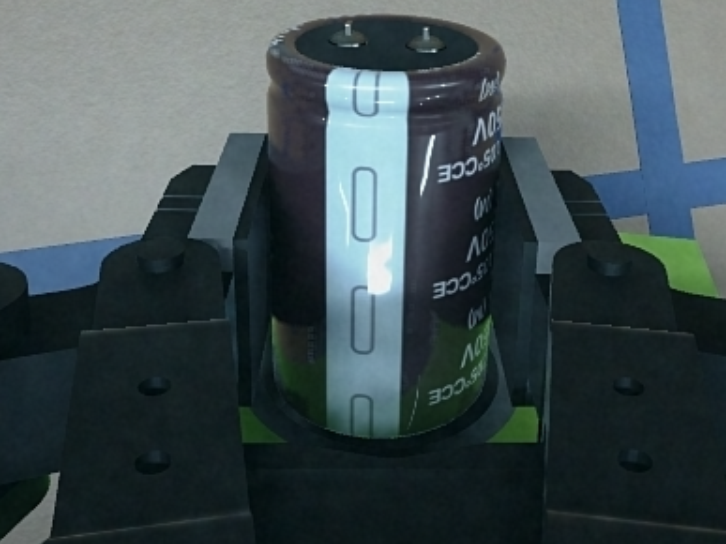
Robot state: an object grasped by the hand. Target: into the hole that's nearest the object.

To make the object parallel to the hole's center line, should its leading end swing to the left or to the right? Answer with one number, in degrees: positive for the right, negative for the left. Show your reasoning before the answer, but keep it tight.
Leading end at (380, 375)
50 mm back along its center line: (386, 45)
If it were straight, that would be at (409, 56)
The difference has a component of 24.1 px to the left
At about 7.92 px/mm, that's 24.1 / 7.92 = 3.0 mm
Its rear end leans asin(3.0 / 50) = 3° that way, so its leading end points to the right
Answer: -3

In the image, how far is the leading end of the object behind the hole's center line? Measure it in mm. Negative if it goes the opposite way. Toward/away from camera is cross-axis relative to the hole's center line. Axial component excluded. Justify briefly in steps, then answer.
Leading end at (380, 375), hole at (380, 364)
Gap along the axis ≈ 1.7 mm
Pushed straight in, it lands at (379, 384)
Its miss has a component of 20.3 px toward the viewer
Scale that way ≈ 4.34 px/mm
Offset = 20.3 / 4.34 = 4.7 mm
Answer: -4.7

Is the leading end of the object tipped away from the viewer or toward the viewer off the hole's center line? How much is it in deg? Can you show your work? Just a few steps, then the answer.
Leading end at (380, 375)
50 mm back along its center line: (386, 45)
If it were straight, that would be at (409, 56)
The difference has a component of 10.8 px away from the viewer
At about 2.87 px/mm, that's 10.8 / 2.87 = 3.8 mm
Its rear end leans asin(3.8 / 50) = 4° that way, so its leading end points toward the viewer
Answer: Toward, 4°
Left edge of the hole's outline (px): (261, 354)
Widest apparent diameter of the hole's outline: 238 px
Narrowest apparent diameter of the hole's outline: 152 px
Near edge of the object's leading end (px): (373, 442)
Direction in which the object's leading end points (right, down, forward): [-0.04, 0.93, 0.37]
